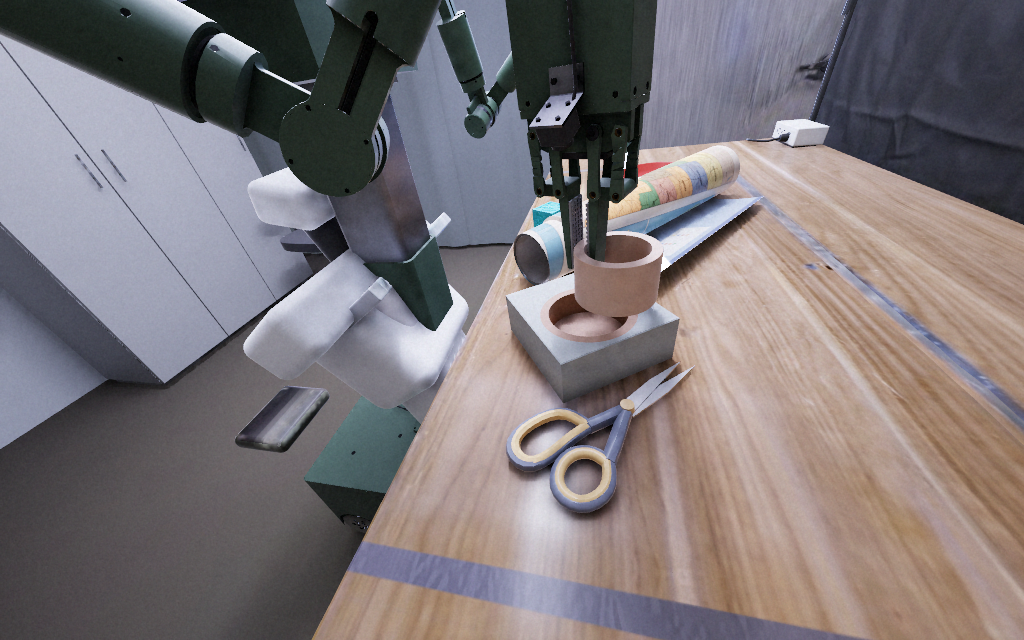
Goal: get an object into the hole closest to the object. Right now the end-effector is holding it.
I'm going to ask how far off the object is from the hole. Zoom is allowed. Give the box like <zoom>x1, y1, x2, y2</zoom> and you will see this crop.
<zoom>470, 180, 730, 440</zoom>
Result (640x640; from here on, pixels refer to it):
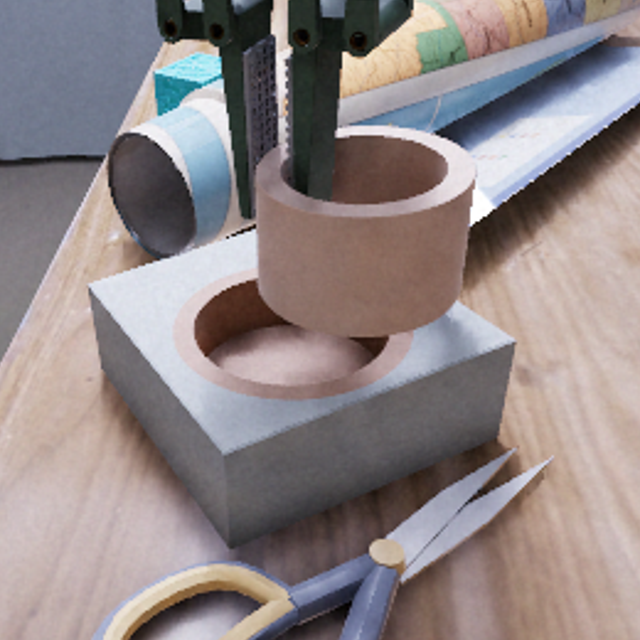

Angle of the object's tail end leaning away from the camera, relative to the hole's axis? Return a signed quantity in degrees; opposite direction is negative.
0

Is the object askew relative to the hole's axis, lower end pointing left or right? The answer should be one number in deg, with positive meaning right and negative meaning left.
0

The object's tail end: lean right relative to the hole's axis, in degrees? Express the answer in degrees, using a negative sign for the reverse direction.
0

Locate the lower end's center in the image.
(356, 281)

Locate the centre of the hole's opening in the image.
(289, 324)

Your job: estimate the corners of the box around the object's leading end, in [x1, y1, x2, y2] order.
[258, 233, 460, 337]

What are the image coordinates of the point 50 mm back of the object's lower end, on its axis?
(362, 167)

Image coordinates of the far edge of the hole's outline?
(293, 274)

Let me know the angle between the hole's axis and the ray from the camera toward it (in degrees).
55°

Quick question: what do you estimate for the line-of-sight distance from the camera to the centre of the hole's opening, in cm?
36.8 cm

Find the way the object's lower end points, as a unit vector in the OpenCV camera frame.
[0.13, 0.81, 0.58]

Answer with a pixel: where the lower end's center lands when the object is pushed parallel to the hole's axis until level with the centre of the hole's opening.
(354, 320)

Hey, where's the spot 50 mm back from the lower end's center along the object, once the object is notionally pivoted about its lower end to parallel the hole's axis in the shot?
(362, 167)
